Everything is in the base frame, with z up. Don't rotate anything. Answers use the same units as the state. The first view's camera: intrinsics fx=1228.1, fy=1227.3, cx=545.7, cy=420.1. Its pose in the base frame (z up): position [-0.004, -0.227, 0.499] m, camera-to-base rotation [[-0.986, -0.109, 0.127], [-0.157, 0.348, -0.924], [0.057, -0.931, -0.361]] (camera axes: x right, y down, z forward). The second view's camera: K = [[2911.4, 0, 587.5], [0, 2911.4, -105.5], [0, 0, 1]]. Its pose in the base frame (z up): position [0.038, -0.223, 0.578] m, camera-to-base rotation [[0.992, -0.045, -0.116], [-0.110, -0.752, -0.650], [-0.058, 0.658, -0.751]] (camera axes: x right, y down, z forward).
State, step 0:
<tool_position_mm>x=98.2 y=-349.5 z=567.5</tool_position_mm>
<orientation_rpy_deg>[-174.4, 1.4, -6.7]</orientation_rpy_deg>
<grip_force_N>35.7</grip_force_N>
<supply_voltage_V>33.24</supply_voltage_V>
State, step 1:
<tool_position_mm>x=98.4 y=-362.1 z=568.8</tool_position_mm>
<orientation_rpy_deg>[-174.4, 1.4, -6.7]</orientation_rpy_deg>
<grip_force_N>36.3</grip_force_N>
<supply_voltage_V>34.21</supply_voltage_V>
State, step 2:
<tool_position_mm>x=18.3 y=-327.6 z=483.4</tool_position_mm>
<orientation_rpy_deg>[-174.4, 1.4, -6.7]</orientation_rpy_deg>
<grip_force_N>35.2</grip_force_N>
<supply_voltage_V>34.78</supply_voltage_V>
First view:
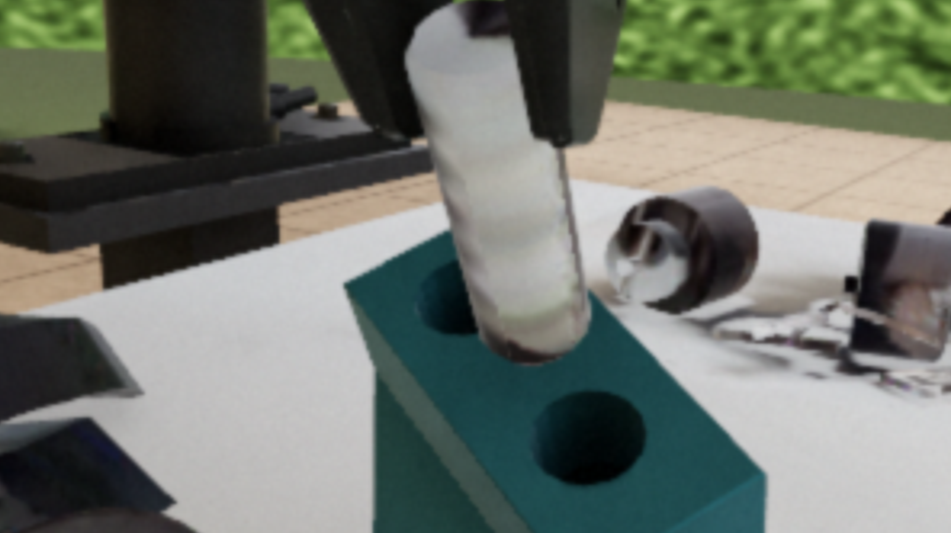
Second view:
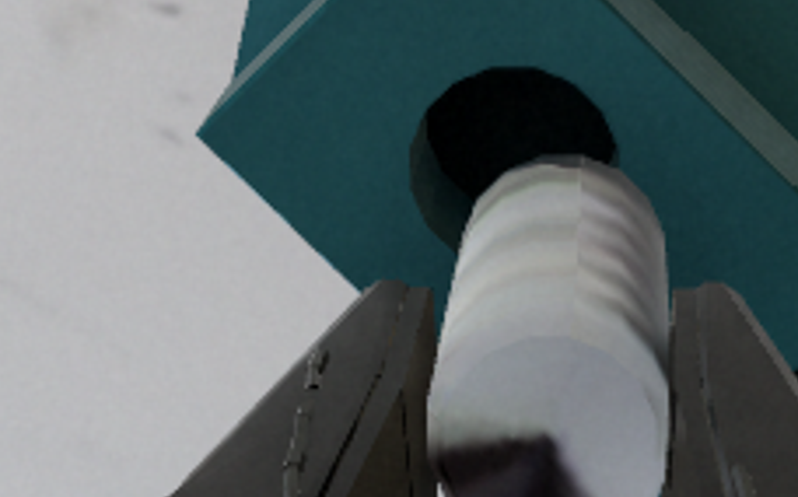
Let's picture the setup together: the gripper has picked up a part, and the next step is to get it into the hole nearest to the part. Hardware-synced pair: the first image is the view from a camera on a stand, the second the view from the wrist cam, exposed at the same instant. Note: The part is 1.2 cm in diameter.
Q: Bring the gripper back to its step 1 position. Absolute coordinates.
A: x=98.4 y=-362.1 z=568.8
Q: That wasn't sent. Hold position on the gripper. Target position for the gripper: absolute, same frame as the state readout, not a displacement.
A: x=18.3 y=-327.6 z=483.4
